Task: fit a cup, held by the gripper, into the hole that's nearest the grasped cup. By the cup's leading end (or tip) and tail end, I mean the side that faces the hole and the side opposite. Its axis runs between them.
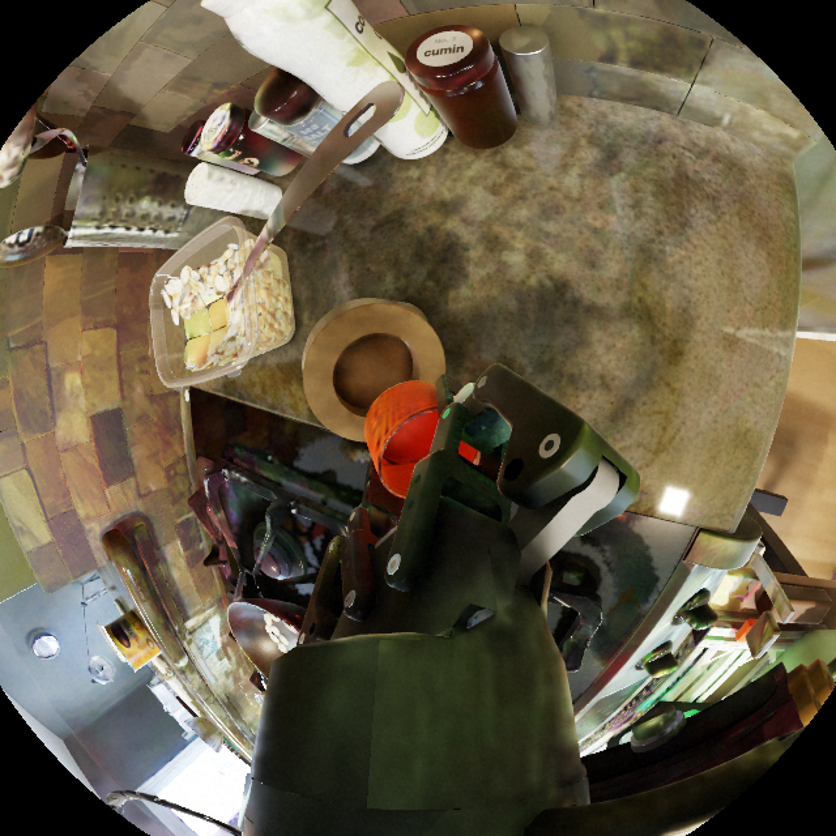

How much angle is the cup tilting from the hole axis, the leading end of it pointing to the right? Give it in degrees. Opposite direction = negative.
-2

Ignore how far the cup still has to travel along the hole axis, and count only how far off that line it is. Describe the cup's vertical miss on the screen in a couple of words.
Too far down

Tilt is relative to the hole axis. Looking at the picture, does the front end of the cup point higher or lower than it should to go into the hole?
higher

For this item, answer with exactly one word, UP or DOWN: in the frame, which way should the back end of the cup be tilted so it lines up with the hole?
UP
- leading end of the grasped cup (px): [408, 421]
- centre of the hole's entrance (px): [377, 377]
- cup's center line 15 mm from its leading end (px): [418, 436]
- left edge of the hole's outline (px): [332, 382]
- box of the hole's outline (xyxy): [332, 333, 420, 418]
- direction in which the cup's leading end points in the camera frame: [-0.36, -0.48, 0.80]
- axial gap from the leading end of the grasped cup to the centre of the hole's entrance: 24.6 mm
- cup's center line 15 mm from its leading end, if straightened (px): [417, 434]
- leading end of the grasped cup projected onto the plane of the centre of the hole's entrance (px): [396, 404]
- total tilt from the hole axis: 5°
